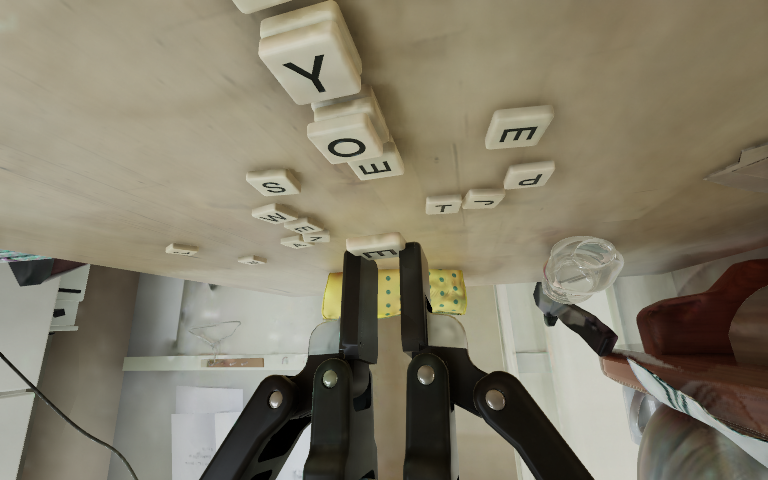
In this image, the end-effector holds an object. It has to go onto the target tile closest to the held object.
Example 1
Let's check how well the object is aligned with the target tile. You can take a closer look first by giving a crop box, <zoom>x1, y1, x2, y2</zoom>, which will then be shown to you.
<zoom>280, 110, 470, 300</zoom>
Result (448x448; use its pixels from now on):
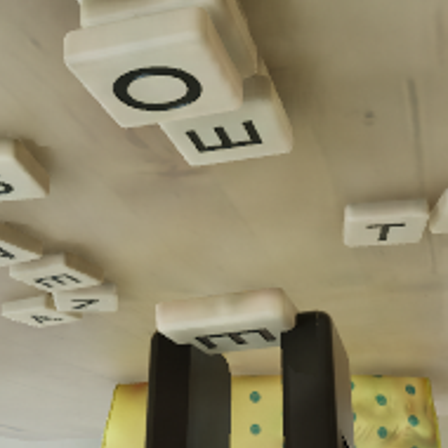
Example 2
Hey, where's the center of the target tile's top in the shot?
(226, 137)
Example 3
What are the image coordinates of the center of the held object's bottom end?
(233, 310)
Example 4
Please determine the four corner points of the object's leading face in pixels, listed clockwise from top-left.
(152, 302), (281, 285), (305, 318), (193, 332)
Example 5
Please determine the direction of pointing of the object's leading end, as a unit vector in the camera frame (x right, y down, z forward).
[-0.06, -0.96, 0.28]
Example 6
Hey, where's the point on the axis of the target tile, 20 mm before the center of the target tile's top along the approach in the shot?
(230, 253)
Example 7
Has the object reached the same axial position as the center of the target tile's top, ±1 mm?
no
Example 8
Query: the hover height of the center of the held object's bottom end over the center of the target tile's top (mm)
29.4
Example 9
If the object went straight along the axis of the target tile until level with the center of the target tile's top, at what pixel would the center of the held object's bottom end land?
(228, 136)
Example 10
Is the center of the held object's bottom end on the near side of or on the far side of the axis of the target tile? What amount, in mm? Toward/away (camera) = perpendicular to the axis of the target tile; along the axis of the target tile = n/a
0.3 mm to the near side
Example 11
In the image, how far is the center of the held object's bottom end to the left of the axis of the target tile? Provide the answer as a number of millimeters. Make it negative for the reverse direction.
-0.2
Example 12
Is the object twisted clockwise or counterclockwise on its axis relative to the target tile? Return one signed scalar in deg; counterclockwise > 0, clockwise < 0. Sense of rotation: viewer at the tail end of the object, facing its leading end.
0
